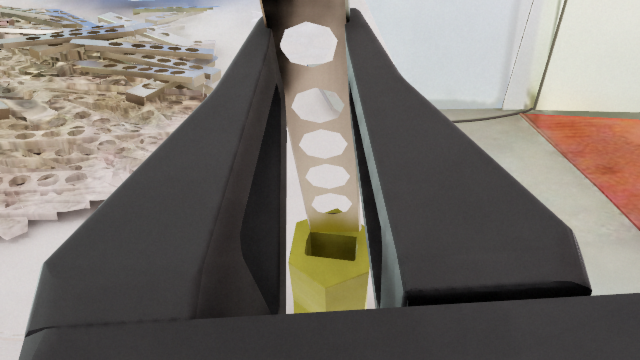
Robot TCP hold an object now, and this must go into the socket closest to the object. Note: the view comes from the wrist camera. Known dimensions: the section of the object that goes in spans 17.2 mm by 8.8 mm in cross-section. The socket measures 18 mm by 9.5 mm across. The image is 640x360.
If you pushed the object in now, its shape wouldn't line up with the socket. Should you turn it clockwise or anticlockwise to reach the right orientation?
Turn it clockwise.
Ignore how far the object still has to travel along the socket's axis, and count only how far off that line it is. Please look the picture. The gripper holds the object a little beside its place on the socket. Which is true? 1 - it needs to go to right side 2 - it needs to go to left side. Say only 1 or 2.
2
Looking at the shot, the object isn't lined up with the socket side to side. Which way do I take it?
Left
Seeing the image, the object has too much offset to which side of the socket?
The right
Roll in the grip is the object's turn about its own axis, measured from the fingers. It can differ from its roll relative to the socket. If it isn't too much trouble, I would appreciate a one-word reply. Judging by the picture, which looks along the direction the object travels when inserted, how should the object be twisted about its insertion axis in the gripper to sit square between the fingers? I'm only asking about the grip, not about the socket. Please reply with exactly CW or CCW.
CCW
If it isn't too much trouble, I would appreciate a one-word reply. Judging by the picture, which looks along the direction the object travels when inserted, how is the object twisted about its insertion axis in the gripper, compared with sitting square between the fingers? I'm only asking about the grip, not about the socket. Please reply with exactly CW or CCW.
CW
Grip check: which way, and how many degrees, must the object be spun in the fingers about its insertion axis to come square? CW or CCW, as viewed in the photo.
CCW 4°
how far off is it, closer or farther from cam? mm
farther, 3 mm
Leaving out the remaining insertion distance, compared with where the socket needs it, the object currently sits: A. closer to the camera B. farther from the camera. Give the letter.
B
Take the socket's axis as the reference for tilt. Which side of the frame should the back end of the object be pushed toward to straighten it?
Right
